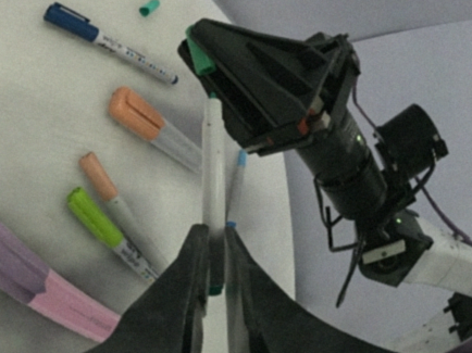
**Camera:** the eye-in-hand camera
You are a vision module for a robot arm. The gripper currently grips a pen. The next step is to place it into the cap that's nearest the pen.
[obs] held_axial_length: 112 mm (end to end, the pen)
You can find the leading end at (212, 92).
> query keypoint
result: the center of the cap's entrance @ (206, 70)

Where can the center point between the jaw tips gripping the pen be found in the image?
(212, 225)
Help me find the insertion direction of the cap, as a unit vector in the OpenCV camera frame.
[-0.24, -0.97, 0.08]
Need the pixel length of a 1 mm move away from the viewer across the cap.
0.6
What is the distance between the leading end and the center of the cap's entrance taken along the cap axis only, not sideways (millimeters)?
13.6
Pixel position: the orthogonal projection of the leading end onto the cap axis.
(212, 91)
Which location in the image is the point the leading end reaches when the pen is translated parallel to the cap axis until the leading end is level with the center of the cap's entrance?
(206, 71)
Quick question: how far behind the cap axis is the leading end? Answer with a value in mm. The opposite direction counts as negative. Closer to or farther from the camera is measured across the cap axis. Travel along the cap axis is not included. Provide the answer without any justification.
1.6
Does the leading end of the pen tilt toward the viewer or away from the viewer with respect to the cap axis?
Away
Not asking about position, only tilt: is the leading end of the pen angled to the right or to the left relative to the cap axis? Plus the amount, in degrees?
13° right
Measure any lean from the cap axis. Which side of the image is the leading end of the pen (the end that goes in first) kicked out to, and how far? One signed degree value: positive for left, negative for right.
-13°
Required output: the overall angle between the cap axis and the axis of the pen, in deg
19
